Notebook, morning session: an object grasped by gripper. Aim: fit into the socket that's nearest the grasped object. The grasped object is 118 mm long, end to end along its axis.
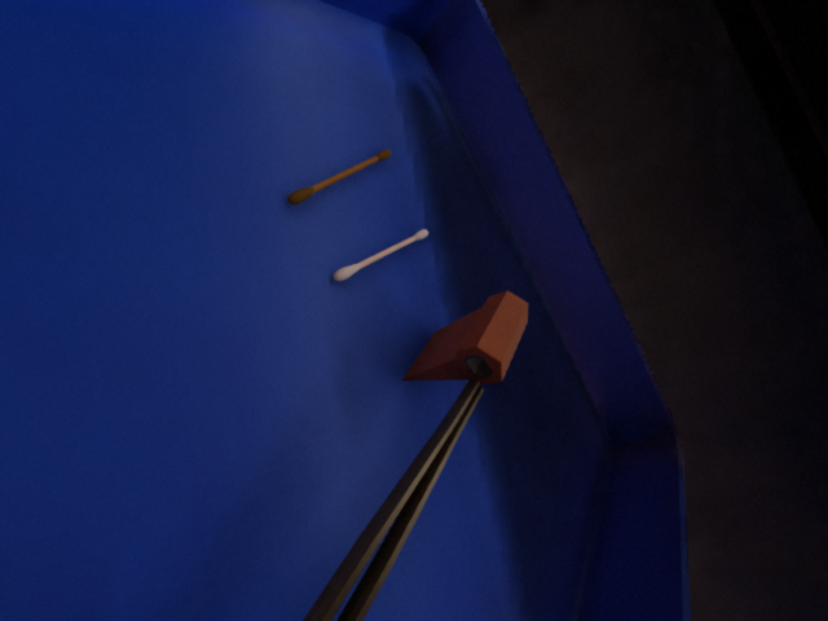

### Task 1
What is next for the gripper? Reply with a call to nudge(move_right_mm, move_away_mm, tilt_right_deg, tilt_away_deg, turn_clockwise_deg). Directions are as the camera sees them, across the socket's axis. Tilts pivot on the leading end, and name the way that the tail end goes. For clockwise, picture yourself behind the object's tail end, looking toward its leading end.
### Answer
nudge(-2.2, -5.7, 4, 0, 0)
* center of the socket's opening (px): [478, 366]
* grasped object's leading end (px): [476, 386]
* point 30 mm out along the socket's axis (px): [441, 438]
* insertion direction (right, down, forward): [0.48, -0.58, 0.66]
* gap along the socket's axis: 3.5 mm
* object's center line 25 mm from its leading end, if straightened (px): [446, 446]
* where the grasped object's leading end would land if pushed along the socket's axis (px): [479, 378]
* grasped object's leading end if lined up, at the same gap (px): [474, 373]
